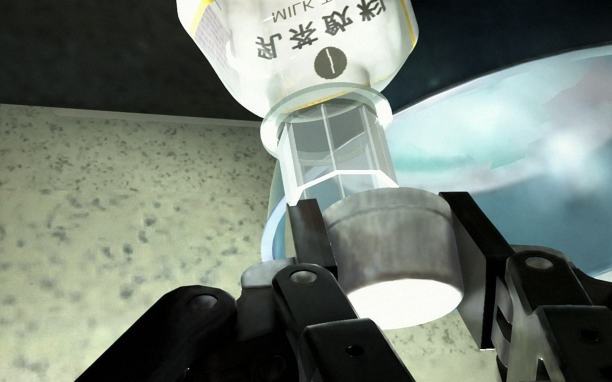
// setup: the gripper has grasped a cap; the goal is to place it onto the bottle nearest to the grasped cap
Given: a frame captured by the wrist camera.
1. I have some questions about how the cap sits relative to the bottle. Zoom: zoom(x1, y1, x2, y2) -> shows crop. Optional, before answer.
zoom(210, 40, 530, 360)
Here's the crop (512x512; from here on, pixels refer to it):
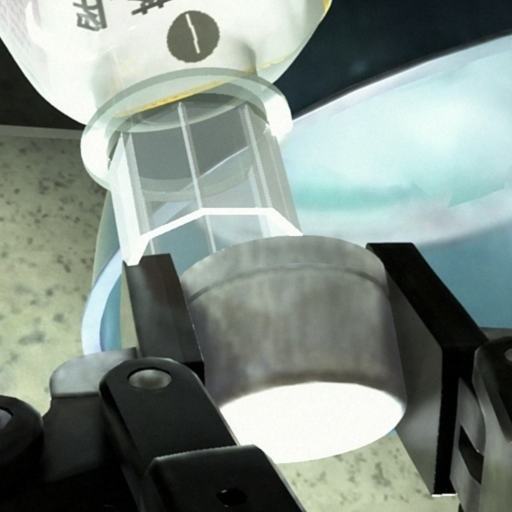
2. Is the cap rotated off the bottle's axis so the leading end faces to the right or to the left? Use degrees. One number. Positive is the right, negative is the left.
5
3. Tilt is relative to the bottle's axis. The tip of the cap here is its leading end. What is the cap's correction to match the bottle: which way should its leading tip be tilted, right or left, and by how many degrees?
Left, 5 degrees
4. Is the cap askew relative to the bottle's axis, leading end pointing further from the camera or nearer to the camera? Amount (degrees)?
0°
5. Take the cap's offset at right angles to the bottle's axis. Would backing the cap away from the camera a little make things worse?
Yes
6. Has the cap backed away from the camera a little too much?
Yes
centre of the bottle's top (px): [213, 254]
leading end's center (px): [276, 286]
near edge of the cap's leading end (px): [267, 235]
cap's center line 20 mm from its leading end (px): [295, 414]
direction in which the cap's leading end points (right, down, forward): [-0.08, -0.87, 0.49]
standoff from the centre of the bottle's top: 5.6 mm
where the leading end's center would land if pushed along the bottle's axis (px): [268, 254]
